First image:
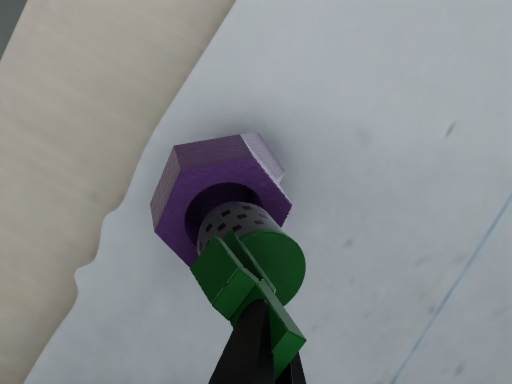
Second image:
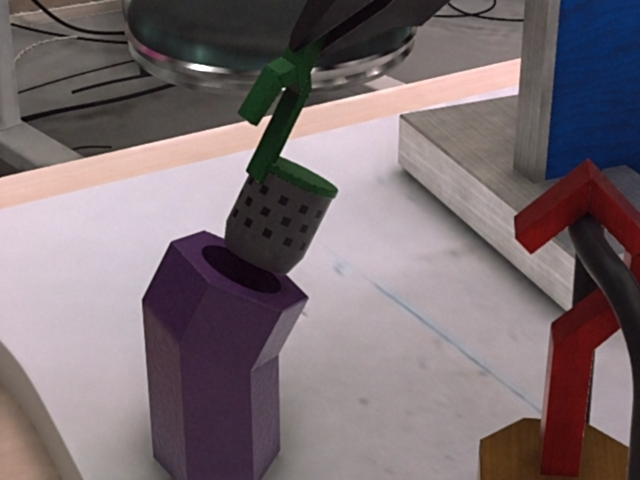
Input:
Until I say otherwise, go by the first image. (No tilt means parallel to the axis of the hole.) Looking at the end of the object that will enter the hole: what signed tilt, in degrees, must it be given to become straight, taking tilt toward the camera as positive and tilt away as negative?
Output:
2°
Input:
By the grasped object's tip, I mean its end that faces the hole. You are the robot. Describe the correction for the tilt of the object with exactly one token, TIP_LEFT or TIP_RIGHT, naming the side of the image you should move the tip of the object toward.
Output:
TIP_RIGHT
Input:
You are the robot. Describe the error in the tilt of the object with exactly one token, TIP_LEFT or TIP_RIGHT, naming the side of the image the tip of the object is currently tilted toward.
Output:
TIP_LEFT
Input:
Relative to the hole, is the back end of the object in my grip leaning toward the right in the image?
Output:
Yes
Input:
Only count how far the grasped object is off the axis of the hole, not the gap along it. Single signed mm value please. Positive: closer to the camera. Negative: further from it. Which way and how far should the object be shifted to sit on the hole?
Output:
2.0
